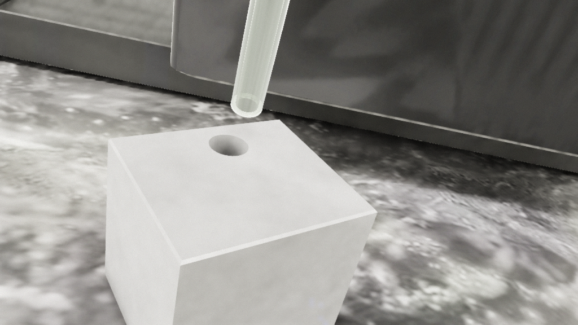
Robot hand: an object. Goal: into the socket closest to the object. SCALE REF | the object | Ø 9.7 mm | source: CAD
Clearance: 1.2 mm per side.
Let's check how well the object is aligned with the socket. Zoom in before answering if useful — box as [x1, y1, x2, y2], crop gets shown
[130, 0, 330, 200]
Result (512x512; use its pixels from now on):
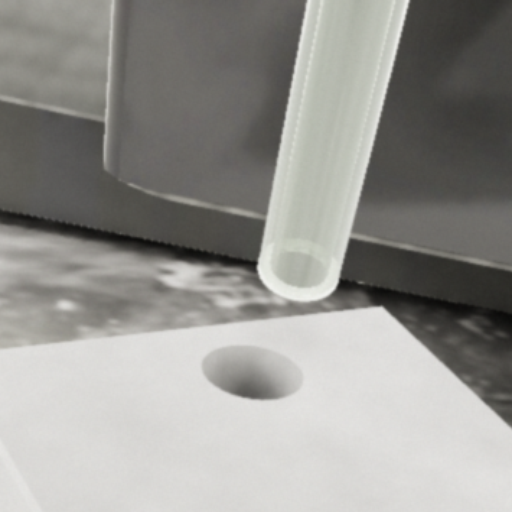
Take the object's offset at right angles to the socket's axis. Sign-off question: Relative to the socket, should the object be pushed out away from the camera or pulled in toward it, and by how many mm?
In toward the camera, 7.0 mm
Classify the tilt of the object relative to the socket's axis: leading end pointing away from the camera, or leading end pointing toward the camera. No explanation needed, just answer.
Away
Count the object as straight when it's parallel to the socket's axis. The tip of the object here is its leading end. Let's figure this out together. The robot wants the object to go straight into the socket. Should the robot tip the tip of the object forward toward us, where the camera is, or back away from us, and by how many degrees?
Forward toward us, 17 degrees.
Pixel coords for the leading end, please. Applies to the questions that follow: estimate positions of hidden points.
(298, 271)
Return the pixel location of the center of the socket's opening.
(252, 371)
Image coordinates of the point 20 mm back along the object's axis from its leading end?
(327, 139)
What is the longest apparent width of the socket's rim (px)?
103
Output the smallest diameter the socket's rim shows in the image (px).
52
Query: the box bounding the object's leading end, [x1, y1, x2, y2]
[257, 243, 338, 301]
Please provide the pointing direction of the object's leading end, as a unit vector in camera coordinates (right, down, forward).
[-0.22, 0.63, 0.74]
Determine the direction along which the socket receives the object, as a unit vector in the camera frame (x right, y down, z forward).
[-0.21, 0.83, 0.52]
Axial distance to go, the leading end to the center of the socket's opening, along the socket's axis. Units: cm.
1.06 cm
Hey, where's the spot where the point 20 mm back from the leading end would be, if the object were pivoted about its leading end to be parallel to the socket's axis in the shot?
(327, 112)
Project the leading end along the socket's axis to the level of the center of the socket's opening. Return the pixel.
(284, 348)
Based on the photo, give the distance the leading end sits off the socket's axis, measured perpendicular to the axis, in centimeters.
0.77
